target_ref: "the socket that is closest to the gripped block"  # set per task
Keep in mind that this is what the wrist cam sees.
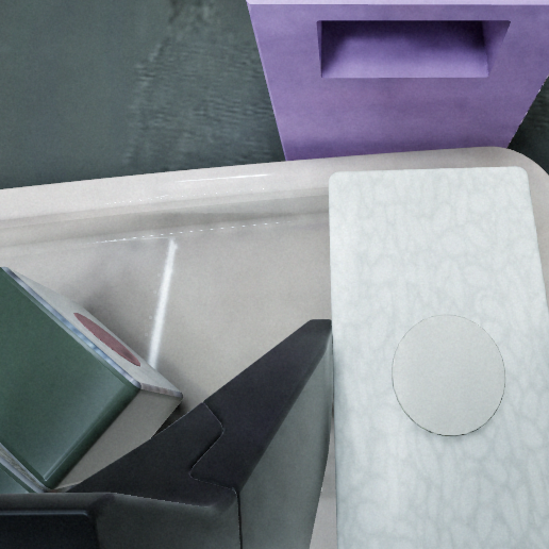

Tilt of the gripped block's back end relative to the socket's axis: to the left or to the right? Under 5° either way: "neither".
neither
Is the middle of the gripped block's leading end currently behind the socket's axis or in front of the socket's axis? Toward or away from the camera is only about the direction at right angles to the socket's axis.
Behind
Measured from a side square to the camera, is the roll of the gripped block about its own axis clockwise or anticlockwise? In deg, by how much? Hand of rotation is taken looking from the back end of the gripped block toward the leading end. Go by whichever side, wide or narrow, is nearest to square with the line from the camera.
Clockwise, 9°
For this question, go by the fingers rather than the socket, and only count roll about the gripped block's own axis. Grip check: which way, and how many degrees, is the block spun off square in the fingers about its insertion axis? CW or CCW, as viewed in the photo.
CW 4°
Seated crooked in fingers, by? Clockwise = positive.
+4°
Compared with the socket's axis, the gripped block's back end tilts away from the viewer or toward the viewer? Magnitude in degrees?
Away, 1°
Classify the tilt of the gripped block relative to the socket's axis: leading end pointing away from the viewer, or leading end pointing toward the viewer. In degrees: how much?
Toward, 1°
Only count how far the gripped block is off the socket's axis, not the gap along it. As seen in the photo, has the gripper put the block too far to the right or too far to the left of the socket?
It has put it too far to the right.
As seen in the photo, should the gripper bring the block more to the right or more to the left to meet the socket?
It should bring it more to the left.
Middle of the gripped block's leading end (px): (422, 186)
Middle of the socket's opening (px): (409, 51)
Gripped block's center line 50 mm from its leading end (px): (445, 473)
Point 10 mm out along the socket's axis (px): (412, 93)
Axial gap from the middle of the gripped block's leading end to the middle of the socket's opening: 0.0274 m
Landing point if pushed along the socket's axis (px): (414, 67)
